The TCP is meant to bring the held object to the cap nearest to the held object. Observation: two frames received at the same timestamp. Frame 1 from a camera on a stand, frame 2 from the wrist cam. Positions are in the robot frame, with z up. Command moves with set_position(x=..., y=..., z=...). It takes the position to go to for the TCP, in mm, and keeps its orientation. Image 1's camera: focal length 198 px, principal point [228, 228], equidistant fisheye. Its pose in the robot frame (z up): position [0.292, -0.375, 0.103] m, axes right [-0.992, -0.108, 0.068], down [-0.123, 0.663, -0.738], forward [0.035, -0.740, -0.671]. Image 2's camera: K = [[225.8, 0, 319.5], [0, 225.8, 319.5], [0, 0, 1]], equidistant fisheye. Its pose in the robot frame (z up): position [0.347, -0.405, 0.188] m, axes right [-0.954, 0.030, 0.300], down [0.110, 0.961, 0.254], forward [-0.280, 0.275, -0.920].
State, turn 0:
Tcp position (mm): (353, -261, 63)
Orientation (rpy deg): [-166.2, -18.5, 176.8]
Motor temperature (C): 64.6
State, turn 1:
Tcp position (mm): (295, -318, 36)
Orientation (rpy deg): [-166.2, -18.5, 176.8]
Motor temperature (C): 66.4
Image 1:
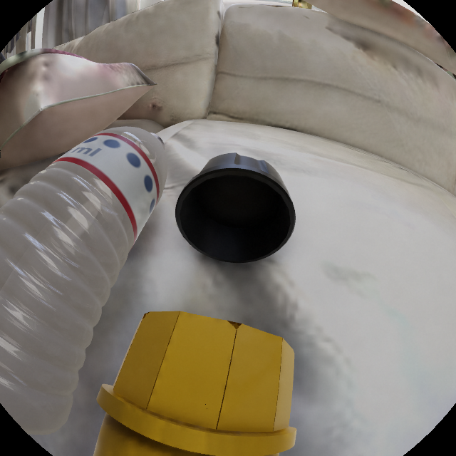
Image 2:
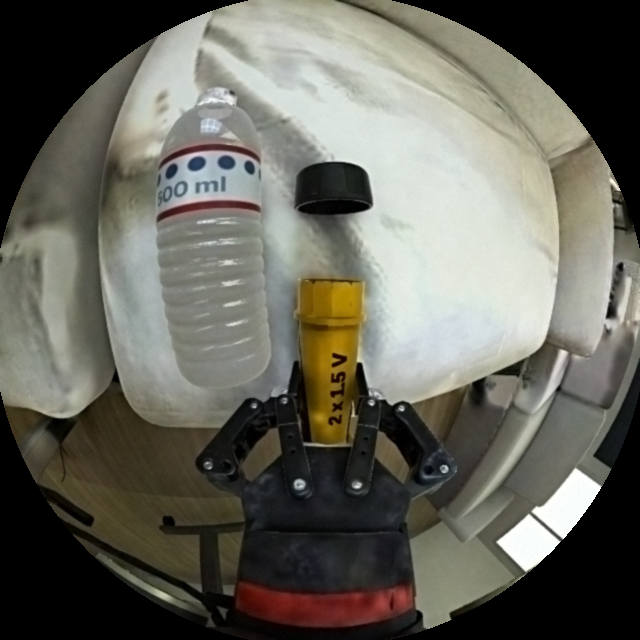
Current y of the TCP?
-318
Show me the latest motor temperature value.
66.4 C
